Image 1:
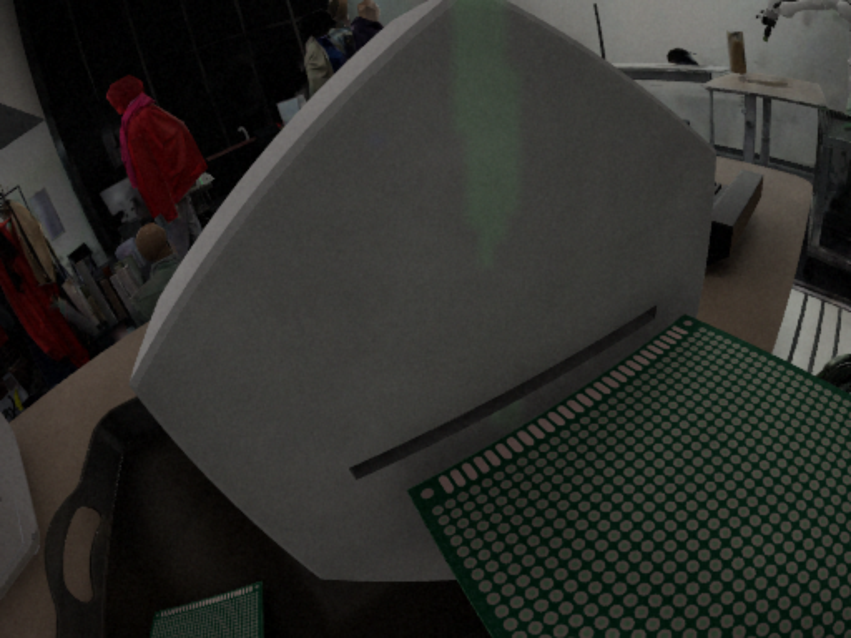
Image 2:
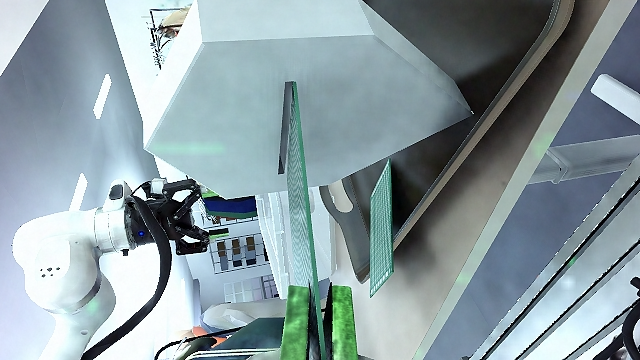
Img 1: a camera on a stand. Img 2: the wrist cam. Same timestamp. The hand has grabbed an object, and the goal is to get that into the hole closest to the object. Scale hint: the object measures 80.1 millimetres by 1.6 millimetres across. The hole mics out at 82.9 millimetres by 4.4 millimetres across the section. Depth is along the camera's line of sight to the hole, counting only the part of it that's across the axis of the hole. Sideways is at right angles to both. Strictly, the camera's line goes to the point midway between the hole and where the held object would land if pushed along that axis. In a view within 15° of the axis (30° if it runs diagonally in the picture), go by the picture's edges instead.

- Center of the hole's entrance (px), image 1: (529, 386)
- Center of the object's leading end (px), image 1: (574, 394)
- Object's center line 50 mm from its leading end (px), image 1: (766, 541)
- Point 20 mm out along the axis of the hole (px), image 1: (588, 446)
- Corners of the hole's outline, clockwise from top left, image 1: (348, 468), (657, 304), (655, 318), (355, 480)
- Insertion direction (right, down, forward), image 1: [-0.39, -0.46, 0.80]
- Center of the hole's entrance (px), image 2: (284, 135)
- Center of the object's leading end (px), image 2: (290, 136)
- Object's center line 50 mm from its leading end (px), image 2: (297, 215)
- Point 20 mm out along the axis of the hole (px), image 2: (291, 163)
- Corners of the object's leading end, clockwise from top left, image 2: (292, 81), (296, 81), (289, 176), (286, 176)
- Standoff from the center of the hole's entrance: 7 mm
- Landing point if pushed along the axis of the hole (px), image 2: (288, 127)
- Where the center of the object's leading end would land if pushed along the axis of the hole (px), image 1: (555, 377)
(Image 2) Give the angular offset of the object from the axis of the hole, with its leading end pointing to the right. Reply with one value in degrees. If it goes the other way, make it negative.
7
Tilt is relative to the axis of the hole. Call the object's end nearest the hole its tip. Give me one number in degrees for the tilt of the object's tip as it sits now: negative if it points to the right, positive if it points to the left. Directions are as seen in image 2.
-7°
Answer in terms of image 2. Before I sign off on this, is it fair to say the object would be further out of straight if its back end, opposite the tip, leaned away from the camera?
No
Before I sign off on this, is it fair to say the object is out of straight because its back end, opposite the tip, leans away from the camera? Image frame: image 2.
No
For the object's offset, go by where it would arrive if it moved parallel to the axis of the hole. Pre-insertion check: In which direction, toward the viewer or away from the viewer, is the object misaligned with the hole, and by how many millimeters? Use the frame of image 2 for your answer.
Toward the viewer, 6 mm
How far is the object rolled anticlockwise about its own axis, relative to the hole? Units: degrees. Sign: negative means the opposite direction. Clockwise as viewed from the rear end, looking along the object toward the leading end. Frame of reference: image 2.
1
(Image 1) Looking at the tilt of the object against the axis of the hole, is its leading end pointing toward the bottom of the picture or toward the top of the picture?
Down
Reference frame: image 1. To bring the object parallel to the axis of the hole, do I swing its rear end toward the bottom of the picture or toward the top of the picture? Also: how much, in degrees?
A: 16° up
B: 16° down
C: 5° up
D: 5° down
D
